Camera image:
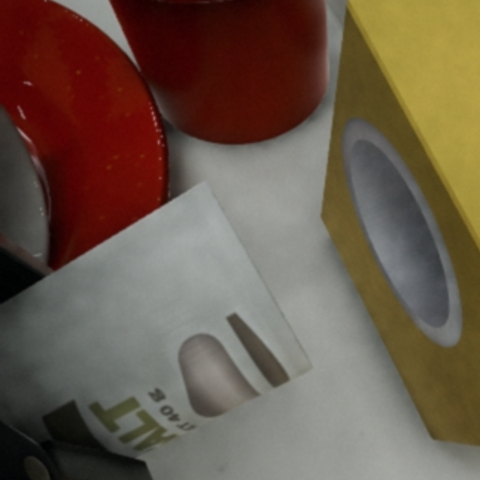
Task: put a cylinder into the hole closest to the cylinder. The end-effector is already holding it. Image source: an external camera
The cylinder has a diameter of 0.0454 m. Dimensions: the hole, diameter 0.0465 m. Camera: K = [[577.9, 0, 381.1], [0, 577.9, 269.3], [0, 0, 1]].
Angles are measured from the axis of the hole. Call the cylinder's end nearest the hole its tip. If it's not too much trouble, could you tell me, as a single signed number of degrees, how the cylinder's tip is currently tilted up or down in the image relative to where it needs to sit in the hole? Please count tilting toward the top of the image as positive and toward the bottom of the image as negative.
+5°
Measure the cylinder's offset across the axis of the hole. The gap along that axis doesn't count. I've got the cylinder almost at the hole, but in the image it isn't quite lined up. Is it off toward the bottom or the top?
top
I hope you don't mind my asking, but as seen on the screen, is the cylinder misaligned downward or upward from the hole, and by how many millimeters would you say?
Upward, 4 mm
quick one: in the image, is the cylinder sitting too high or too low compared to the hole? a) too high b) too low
a
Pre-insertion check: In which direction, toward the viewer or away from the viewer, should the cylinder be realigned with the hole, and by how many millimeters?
Away from the viewer, 2 mm
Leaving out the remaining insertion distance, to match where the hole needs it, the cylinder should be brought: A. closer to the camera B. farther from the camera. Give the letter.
B
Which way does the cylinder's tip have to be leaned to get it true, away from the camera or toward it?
Away
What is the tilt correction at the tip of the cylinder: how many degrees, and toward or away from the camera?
3° away from the camera
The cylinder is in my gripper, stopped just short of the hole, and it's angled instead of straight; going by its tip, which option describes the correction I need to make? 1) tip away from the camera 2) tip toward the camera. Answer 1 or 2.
1
